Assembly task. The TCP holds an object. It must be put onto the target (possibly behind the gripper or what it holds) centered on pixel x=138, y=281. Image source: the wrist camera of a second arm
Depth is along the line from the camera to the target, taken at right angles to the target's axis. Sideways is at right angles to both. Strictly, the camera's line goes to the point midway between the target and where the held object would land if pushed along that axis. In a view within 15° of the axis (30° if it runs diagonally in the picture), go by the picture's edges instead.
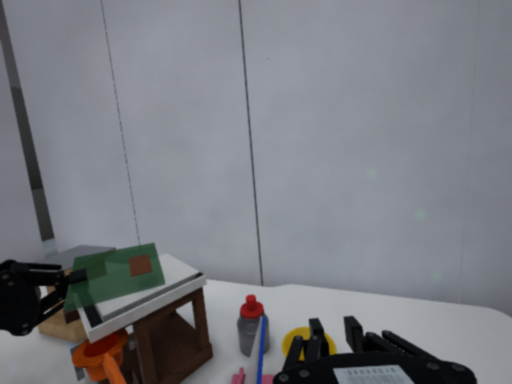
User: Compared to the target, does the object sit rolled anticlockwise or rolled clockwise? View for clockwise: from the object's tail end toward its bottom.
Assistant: Clockwise
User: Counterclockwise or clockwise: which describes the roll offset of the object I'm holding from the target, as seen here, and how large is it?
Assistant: Clockwise, 15°.
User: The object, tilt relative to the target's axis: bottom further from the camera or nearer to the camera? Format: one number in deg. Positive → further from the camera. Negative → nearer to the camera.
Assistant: 16
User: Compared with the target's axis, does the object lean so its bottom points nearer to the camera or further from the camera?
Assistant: Further
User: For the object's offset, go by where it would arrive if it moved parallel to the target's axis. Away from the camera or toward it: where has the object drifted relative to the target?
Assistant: Toward it
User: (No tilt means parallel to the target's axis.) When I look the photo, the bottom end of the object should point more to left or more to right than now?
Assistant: right
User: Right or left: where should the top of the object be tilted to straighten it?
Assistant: left
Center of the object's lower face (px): (118, 272)
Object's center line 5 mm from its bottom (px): (118, 269)
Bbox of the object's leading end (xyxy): [65, 246, 165, 312]
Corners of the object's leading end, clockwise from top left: (75, 261), (154, 246), (165, 284), (65, 312)
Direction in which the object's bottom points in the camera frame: [-0.10, 0.93, 0.36]
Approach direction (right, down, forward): [0.08, 0.98, 0.15]
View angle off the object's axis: 52°
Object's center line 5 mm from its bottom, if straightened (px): (118, 269)
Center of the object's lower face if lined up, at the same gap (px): (135, 263)
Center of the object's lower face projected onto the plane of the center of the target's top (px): (122, 291)
